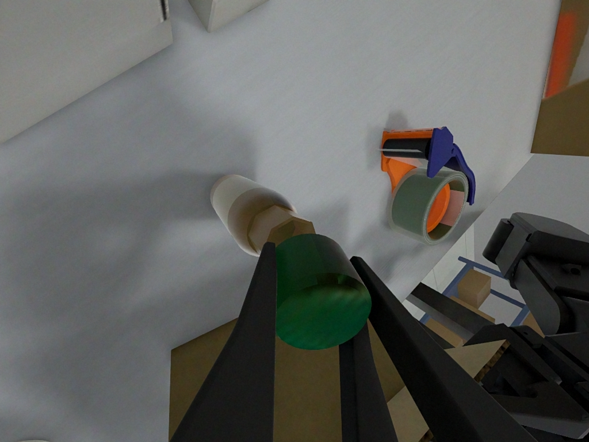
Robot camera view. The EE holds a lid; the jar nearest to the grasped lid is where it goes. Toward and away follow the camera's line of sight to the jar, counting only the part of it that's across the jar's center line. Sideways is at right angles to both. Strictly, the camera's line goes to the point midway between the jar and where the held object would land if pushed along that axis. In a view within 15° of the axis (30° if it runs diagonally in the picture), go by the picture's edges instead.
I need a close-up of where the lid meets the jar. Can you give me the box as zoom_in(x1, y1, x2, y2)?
zoom_in(200, 170, 380, 350)
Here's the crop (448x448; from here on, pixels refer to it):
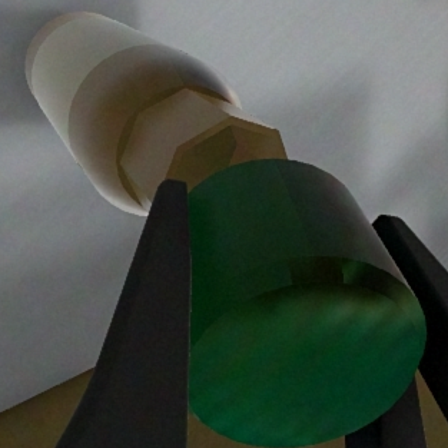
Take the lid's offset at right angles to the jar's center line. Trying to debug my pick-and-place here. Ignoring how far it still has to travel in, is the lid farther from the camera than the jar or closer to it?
Farther
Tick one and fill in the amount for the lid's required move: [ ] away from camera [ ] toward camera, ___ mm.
Toward camera, 3.9 mm
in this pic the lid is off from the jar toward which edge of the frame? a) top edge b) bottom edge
b
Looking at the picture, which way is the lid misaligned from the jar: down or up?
Down
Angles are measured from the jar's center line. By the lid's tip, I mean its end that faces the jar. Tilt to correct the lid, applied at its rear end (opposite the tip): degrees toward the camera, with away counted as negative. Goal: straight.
-10°
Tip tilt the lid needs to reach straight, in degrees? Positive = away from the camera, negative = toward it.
-10°
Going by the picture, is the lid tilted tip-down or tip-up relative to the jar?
tip-up
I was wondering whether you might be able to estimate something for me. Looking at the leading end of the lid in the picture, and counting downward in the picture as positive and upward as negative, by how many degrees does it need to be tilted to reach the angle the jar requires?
+20°
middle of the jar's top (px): (229, 191)
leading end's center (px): (266, 245)
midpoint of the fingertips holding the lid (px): (273, 218)
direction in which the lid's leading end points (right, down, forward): [-0.12, -0.44, 0.89]
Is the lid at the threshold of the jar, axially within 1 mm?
no
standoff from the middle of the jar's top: 11.0 mm
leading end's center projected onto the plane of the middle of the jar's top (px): (233, 213)
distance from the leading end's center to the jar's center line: 4.6 mm
